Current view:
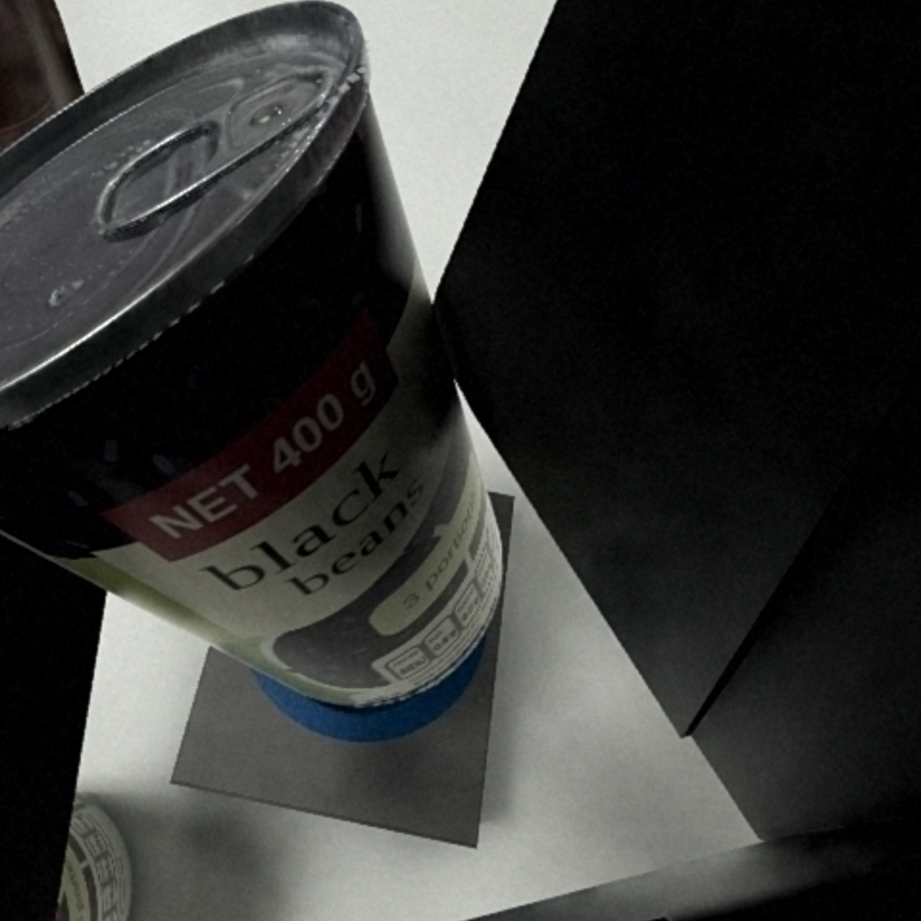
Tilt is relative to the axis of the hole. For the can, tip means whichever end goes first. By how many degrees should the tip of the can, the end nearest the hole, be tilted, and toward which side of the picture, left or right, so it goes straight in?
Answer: 23° to the left
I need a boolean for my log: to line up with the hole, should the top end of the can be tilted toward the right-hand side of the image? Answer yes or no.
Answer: yes
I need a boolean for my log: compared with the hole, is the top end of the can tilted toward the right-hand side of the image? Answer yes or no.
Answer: no
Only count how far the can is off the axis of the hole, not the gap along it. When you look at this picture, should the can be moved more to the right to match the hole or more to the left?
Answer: right
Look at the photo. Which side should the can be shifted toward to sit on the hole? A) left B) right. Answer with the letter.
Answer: B
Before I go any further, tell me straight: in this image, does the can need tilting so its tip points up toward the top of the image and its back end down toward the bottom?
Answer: Yes
